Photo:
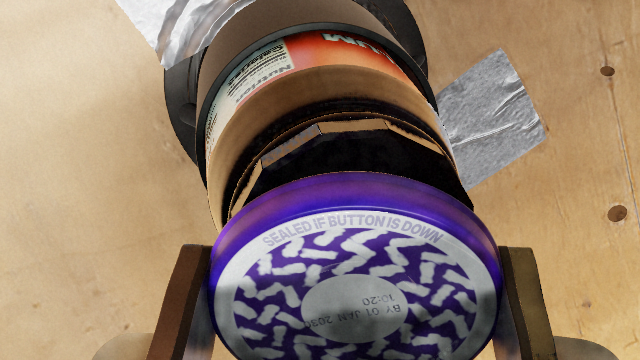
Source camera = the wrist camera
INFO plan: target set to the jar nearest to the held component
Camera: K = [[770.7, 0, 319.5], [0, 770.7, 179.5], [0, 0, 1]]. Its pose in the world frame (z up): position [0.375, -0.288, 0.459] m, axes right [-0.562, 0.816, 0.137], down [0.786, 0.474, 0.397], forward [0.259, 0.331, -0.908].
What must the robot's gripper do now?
Swing the held component's rear end 14 degrees to the right and 13 degrees toward the viewer, pivoting on its leading end. Move the held component 3.4 mm to the right and 2.4 mm toward the viewer. Then guide it straight on.

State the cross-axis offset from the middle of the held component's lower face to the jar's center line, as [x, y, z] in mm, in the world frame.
[-4.1, 0.2, 0.0]

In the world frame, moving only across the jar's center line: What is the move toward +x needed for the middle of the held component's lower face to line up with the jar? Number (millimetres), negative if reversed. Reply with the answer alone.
-4.1

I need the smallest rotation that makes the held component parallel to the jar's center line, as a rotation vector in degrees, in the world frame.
[2, -18, 0]

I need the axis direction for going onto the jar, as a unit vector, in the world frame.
[0.00, 0.00, -1.00]
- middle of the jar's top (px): (355,244)
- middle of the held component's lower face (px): (354,282)
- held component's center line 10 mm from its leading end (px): (354,316)
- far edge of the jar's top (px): (389,339)
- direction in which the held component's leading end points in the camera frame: [0.02, -0.64, 0.77]
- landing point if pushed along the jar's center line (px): (345,257)
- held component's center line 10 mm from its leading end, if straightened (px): (362,306)
